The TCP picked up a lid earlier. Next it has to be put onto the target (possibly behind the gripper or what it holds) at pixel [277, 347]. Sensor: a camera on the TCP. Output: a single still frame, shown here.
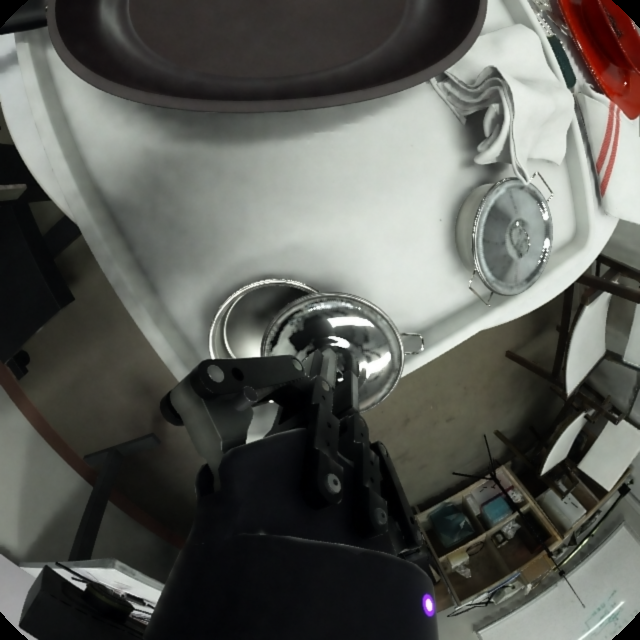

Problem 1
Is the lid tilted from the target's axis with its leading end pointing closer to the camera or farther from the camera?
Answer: farther
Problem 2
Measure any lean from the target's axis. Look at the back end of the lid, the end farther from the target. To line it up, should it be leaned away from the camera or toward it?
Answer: Away
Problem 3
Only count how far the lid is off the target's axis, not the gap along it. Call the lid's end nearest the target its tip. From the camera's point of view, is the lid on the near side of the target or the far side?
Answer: The far side.
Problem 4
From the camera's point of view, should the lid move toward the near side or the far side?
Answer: Toward the near side.
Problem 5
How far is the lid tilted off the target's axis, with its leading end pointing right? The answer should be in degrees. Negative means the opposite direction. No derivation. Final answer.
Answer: 15
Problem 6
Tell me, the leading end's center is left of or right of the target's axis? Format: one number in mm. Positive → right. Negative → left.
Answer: 32.7
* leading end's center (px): (331, 361)
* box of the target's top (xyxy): [207, 278, 345, 403]
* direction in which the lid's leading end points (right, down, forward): [0.08, -0.37, 0.92]
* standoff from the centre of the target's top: 23.2 mm
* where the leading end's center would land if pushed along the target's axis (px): (324, 345)
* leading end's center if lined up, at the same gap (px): (279, 364)
